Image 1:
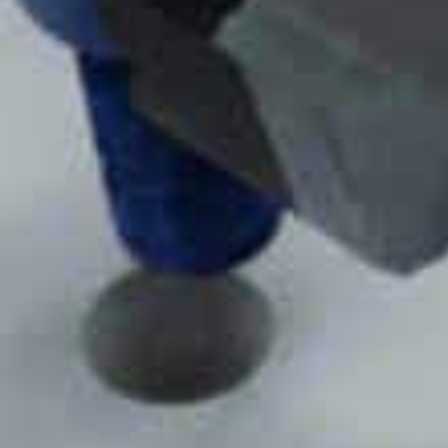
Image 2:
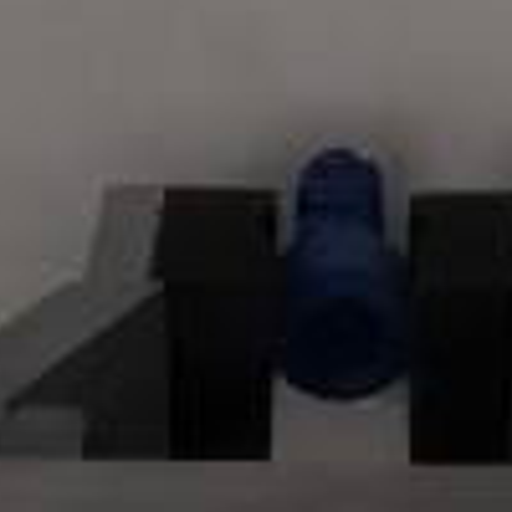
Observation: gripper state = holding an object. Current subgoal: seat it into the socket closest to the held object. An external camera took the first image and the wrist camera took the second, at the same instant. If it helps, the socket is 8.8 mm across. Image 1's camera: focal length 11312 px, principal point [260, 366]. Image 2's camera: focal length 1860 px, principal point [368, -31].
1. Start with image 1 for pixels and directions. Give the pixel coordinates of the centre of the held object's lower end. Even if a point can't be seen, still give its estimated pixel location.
[200, 213]
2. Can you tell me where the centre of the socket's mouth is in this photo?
[177, 330]
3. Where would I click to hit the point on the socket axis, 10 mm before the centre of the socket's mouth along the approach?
[160, 186]
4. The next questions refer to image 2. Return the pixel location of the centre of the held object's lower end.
[340, 191]
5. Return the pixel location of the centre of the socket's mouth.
[341, 192]
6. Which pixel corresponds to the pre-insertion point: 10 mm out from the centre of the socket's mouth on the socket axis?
[336, 224]
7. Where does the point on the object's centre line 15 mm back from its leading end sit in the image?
[341, 261]
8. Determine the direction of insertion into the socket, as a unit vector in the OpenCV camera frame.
[0.03, -0.18, 0.98]
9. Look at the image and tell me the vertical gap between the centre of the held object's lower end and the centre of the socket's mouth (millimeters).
6
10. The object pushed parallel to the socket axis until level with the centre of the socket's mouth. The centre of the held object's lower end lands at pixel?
[343, 172]
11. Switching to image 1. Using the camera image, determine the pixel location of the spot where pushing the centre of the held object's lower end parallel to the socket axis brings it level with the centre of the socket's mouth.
[210, 305]
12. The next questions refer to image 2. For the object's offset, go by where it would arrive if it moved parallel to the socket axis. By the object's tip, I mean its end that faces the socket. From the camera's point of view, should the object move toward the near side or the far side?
Toward the far side.
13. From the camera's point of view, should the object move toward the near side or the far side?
Toward the far side.
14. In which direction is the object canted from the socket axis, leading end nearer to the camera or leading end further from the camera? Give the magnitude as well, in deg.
7 deg nearer
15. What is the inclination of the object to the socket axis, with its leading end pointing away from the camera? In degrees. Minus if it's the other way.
-7
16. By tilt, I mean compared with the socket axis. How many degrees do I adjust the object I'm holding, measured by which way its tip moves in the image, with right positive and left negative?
4°
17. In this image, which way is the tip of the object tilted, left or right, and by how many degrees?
Left, 4 degrees
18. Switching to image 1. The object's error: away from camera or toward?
Away from the camera.
